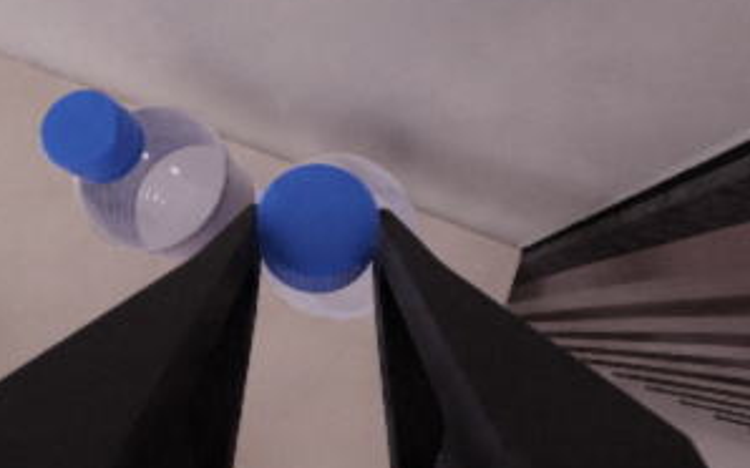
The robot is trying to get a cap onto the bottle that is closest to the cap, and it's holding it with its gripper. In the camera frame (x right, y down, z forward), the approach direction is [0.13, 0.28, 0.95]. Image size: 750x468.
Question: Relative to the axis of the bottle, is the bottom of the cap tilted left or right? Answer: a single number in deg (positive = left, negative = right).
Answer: +7

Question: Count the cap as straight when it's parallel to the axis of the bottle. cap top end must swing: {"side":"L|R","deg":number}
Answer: {"side":"L","deg":7}

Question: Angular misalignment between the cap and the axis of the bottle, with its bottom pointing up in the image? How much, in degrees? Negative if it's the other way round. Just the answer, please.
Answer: -12

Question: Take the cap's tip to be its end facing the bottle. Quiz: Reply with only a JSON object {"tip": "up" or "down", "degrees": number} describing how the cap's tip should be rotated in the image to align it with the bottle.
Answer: {"tip": "up", "degrees": 12}

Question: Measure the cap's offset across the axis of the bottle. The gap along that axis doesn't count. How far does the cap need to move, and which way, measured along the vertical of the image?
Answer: 14 mm toward the top

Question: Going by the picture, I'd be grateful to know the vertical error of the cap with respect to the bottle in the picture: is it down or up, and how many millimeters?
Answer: Down, 14 mm

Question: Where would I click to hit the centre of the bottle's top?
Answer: [320, 201]

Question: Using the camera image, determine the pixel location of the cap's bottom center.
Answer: [317, 235]

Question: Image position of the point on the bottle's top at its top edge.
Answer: [319, 160]

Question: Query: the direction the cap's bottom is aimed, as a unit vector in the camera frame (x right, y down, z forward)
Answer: [0.00, 0.47, 0.88]

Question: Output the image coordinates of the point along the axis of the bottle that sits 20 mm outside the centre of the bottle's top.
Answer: [311, 182]

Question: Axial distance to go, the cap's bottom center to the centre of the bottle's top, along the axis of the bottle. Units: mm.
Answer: Hard to tell from this far: roughly 13 to 28 mm. A closer look would help.

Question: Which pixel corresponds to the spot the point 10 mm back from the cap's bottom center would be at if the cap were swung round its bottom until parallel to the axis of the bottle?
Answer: [312, 228]

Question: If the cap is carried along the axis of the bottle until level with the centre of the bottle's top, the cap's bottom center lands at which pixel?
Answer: [324, 246]

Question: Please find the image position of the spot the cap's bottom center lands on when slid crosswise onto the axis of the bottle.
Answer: [312, 183]
